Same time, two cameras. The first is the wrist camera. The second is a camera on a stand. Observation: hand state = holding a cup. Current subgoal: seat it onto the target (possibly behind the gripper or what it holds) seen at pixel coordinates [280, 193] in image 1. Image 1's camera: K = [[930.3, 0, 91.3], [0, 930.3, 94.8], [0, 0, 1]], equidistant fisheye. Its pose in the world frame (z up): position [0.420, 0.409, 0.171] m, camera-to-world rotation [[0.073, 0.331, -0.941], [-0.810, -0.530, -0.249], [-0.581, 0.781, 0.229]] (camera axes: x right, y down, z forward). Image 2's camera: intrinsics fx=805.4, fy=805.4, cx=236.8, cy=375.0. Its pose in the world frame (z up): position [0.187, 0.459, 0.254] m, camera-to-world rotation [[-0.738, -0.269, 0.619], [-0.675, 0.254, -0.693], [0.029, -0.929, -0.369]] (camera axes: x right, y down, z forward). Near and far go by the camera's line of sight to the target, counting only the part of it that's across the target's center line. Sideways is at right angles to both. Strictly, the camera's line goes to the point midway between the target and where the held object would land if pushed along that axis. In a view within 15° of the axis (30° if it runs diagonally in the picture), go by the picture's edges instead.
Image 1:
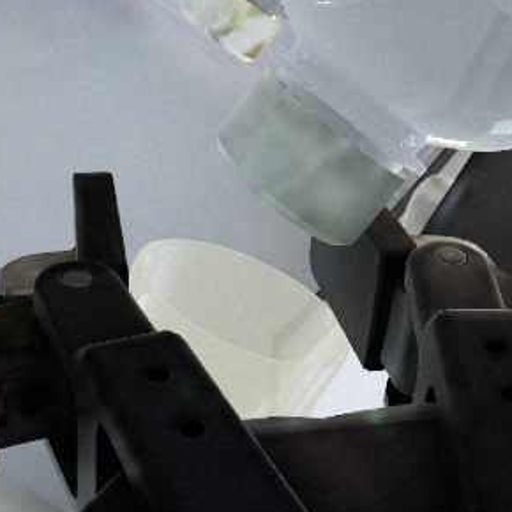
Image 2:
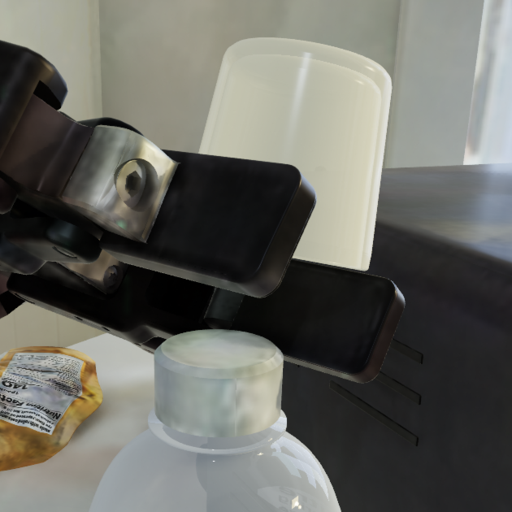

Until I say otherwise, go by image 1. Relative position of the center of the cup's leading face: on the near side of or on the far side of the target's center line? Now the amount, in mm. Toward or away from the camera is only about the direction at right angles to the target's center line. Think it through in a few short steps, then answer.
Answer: Image 1: leading end at [245, 298], target at [280, 193]
Image 2: leading end at [272, 253], target at [218, 347]
Let g be the gap along the axis, d the offset away from image 1's camera, and s the offset to the right in image 1
s ≈ 6.6 mm
In image 1 it looks 17.1 mm out along the axis: 0.98 g - 0.19 d = 17.1
In image 2 it looks 10.6 mm across the axis (right is positive): 0.97 d + 0.24 s = 10.6
Solving: g = 19.3 mm, d = 9.3 mm
So: Far side, 9.3 mm

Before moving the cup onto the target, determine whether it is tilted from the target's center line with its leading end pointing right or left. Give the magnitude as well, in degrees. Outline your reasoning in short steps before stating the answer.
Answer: Leading end at [245, 298]
10 mm back along its center line: [221, 346]
If it were straight, that would be at [208, 340]
The difference has a component of 13.9 px right
At about 5.81 px/mm, that's 13.9 / 5.81 = 2.4 mm
Its rear end leans asin(2.4 / 10) = 14° that way, so its leading end points left
So: Left, 14°

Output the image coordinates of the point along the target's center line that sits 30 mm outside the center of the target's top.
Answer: [162, 333]

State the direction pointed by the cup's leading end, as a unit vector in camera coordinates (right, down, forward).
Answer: [0.35, -0.90, -0.26]

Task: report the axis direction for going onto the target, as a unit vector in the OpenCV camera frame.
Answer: [0.58, -0.78, -0.23]

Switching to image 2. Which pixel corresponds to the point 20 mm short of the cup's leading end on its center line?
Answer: [291, 154]

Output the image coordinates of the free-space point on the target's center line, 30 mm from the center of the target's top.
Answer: [222, 202]

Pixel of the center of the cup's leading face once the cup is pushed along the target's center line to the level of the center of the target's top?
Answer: [268, 342]

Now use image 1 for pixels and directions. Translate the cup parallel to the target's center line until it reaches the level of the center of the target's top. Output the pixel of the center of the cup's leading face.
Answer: [319, 211]
